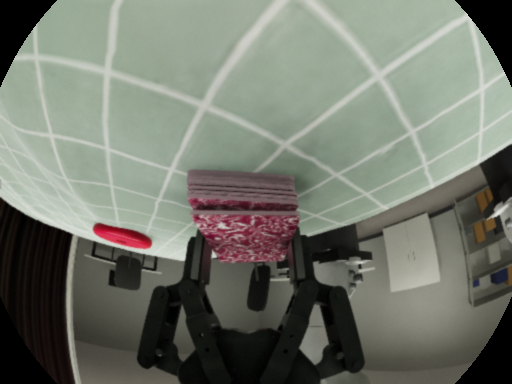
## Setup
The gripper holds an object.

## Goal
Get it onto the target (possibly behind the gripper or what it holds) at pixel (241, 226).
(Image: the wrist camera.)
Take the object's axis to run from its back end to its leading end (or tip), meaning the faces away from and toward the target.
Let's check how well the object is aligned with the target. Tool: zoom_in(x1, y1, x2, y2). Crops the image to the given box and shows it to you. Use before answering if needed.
zoom_in(150, 120, 370, 340)
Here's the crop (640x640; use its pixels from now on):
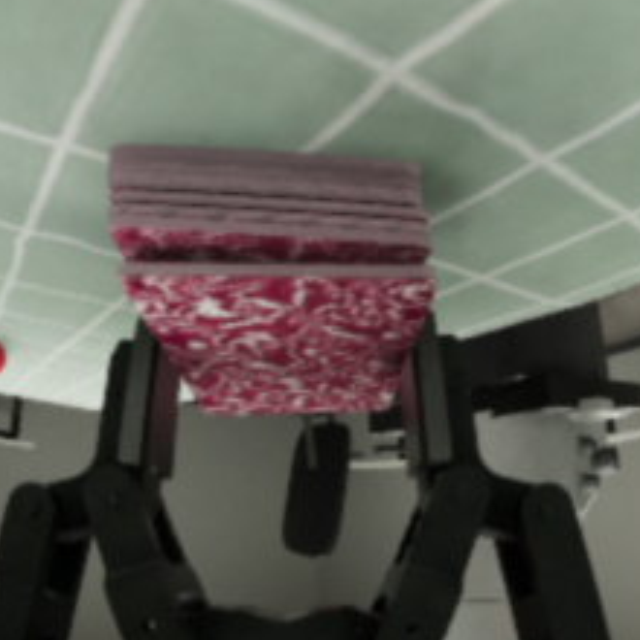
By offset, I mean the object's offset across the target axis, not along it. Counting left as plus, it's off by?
-5.4 mm
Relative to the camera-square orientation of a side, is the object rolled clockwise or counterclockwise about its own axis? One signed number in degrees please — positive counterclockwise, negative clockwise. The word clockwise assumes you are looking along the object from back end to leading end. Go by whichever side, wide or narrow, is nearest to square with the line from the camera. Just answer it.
4.0
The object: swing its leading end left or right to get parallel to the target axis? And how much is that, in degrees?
left, 0.3°
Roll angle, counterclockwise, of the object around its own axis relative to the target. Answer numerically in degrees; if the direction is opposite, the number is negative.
7.2
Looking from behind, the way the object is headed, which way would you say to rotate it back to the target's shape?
Clockwise.
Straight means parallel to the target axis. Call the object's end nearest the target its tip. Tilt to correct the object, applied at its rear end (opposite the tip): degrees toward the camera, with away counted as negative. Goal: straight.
-8.9°
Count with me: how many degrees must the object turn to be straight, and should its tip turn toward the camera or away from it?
8.9 degrees, toward the camera.
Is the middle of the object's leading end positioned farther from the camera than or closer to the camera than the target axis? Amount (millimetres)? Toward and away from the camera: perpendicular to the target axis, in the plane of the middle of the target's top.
Can't tell exactly from this view: somewhere between 3.0 mm closer and 8.0 mm farther. I'd look again from closer, or from another side.
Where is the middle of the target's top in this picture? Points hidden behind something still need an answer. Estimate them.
[264, 308]
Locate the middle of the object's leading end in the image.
[286, 352]
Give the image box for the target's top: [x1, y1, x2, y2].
[101, 223, 440, 351]
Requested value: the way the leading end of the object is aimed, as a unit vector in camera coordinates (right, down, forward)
[0.00, -0.81, 0.59]
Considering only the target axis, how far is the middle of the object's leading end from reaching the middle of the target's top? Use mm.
9.8 mm
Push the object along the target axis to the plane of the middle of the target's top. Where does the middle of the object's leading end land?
[286, 313]
